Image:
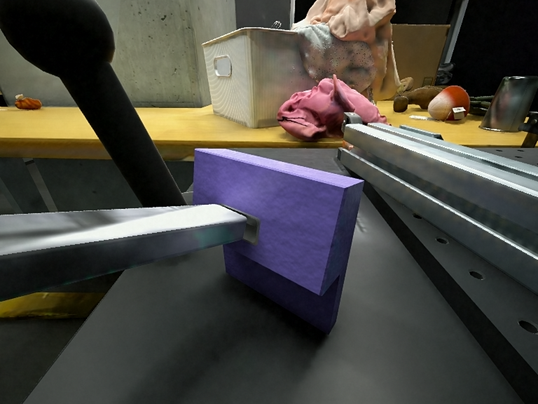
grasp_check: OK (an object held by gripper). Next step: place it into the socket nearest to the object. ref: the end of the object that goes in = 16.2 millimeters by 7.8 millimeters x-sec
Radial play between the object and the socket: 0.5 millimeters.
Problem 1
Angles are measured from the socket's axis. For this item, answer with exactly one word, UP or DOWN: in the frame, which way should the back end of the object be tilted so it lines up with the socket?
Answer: DOWN
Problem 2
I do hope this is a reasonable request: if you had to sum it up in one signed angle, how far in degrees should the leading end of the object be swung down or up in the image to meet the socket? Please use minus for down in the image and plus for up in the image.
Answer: +7°
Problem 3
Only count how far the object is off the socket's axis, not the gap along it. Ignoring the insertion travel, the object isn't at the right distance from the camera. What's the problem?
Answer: It's too far from the camera.
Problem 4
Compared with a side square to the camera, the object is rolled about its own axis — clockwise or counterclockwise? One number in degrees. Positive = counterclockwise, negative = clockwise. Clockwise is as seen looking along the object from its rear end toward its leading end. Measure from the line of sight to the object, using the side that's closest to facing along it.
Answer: -25
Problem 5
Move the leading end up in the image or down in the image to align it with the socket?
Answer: Down
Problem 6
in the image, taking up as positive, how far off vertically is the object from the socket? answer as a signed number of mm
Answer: +2 mm
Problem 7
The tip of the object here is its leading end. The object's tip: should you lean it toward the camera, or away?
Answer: toward
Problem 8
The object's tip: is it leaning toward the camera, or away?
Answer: away
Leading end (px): (230, 220)
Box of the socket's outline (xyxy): [219, 204, 258, 244]
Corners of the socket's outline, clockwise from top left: (220, 204), (258, 219), (254, 244), (219, 226)
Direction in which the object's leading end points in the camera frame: [0.53, -0.03, 0.85]
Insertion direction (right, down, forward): [0.58, -0.17, 0.80]
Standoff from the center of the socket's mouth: 1 mm
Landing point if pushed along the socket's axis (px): (232, 219)
